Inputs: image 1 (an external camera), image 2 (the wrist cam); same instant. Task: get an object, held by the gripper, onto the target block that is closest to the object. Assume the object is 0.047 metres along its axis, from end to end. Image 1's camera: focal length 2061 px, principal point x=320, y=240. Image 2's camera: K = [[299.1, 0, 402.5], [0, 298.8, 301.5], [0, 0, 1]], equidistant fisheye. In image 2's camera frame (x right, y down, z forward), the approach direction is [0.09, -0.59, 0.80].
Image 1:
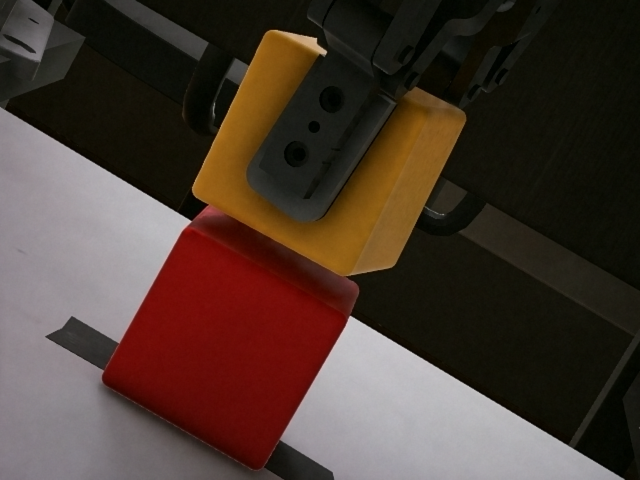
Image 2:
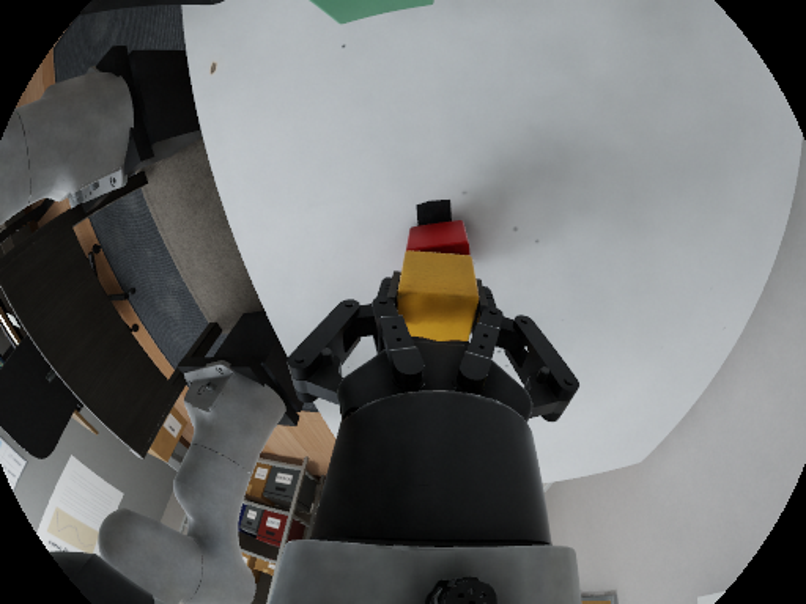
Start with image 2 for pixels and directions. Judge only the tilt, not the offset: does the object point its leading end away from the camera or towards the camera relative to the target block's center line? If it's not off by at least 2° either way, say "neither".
towards
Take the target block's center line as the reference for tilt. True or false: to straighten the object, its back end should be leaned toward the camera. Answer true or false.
true
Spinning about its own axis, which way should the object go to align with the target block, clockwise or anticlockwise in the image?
It should go anticlockwise.
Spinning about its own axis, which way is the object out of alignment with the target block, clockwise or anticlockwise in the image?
It's out clockwise.
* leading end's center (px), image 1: x=293, y=233
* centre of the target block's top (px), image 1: x=277, y=256
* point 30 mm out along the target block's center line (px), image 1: x=334, y=157
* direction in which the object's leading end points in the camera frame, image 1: [-0.43, 0.89, 0.16]
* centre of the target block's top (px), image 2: x=441, y=274
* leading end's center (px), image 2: x=436, y=279
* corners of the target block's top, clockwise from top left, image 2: x=405, y=251, x=468, y=242, x=474, y=296, x=416, y=302
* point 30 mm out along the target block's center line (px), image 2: x=442, y=297
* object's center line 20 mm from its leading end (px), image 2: x=435, y=296
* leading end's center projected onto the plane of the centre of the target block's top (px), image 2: x=436, y=274
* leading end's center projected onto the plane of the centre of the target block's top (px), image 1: x=281, y=254
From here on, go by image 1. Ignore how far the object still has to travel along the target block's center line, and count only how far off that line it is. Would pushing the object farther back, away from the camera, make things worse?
Yes
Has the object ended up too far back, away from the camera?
Yes
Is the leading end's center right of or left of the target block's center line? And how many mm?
0.6 mm right
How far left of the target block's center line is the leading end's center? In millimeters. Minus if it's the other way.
-0.6
